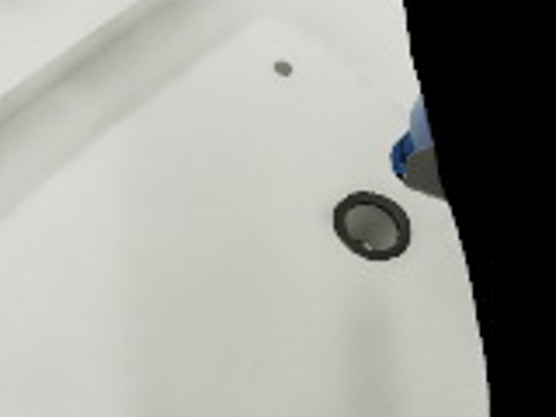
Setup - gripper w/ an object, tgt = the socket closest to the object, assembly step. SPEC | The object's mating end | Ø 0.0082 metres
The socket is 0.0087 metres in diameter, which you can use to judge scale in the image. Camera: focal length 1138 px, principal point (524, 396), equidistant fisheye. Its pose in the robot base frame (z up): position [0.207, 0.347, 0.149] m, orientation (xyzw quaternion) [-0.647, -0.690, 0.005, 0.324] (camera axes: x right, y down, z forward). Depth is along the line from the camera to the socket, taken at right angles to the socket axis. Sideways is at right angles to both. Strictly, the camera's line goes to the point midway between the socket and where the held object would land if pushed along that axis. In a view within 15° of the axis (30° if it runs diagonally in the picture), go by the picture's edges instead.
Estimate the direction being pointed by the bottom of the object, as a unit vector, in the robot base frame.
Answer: [-0.44, 0.08, -0.89]
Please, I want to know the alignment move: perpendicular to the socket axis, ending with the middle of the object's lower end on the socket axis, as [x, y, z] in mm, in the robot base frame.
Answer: [-0.6, -0.2, 0.0]
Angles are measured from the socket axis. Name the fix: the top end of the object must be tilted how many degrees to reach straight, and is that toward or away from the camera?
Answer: 26 degrees away from the camera
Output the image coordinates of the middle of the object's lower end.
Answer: (417, 161)
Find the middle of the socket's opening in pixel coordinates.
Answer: (373, 225)
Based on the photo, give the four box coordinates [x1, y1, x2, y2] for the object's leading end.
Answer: [389, 133, 445, 189]
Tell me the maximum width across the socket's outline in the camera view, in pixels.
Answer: 57 px
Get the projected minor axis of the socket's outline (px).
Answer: 44 px
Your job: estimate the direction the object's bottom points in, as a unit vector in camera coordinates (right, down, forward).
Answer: [-0.34, 0.00, 0.94]
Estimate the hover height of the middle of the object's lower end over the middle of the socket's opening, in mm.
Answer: 18 mm
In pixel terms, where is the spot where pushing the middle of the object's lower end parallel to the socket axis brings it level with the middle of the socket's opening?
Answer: (374, 229)
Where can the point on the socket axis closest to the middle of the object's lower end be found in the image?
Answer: (416, 157)
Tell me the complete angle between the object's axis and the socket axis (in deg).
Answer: 27°
